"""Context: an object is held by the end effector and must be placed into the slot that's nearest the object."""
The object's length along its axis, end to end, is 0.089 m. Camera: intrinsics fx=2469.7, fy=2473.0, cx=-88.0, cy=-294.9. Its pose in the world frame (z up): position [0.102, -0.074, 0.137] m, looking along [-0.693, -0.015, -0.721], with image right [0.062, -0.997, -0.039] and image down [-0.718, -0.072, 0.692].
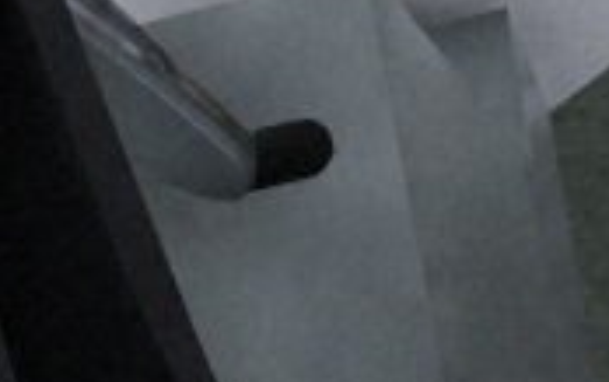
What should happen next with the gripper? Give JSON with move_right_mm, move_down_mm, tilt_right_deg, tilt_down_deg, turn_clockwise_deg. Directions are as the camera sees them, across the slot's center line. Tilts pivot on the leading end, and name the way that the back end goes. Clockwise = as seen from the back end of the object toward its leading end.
{"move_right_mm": 2.2, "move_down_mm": -2.1, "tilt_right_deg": 4, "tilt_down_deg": 7, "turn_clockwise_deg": 0}
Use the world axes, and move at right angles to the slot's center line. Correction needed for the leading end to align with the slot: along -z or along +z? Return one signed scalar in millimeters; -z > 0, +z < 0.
1.8
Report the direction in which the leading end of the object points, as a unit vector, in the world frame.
[-0.83, -0.52, -0.20]
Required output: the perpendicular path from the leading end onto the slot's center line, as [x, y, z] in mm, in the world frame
[1.7, -1.8, -1.8]
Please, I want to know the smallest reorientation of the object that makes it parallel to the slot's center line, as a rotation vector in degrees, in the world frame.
[4, -6, -3]
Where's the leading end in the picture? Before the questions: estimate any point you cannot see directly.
(233, 189)
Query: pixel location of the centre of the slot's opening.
(269, 156)
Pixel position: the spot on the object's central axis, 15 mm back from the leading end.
(136, 99)
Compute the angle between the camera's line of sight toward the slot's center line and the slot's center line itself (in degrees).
23 degrees
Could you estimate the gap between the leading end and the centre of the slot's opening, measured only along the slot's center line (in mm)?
1.0 mm
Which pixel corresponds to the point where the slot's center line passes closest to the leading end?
(264, 152)
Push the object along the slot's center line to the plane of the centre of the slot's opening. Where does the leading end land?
(238, 193)
